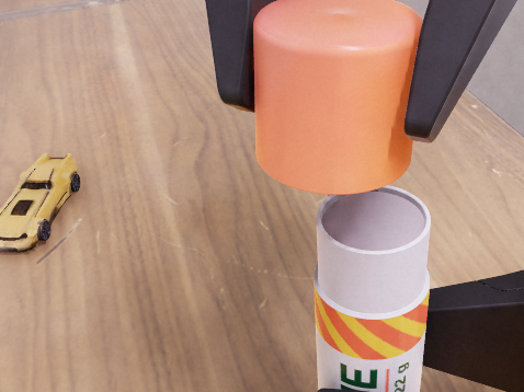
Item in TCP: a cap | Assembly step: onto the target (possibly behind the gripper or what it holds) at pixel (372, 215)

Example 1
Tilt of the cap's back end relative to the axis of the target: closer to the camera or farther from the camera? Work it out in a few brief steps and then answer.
If it were straight, the cap would be seen about 58° from end-on
It's seen about 60° from end-on
Its back end leans 60 - 58 = 2° farther from the camera, so its leading end points closer to the camera
Answer: farther

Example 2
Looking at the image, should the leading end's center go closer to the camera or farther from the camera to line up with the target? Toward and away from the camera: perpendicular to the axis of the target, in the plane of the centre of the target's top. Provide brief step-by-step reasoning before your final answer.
Leading end at (333, 152), target at (372, 215)
Gap along the axis ≈ 25.5 mm
Pushed straight on, it lands at (335, 260)
Its miss has a component of 45.0 px closer to the camera
Scale that way ≈ 3.06 px/mm
Offset = 45.0 / 3.06 = 14.7 mm
Answer: farther

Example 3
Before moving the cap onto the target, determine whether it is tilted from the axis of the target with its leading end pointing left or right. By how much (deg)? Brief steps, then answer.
Leading end at (333, 152)
20 mm back along its center line: (337, 44)
If it were straight, that would be at (331, 46)
The difference has a component of 6.4 px right
At about 6.25 px/mm, that's 6.4 / 6.25 = 1.0 mm
Its back end leans asin(1.0 / 20) = 3° that way, so its leading end points left
Answer: left, 3°
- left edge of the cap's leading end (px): (256, 149)
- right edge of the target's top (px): (431, 216)
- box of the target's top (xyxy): [316, 183, 431, 253]
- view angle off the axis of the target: 52°
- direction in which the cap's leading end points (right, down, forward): [0.00, 0.84, 0.55]
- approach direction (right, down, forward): [0.05, 0.82, 0.57]
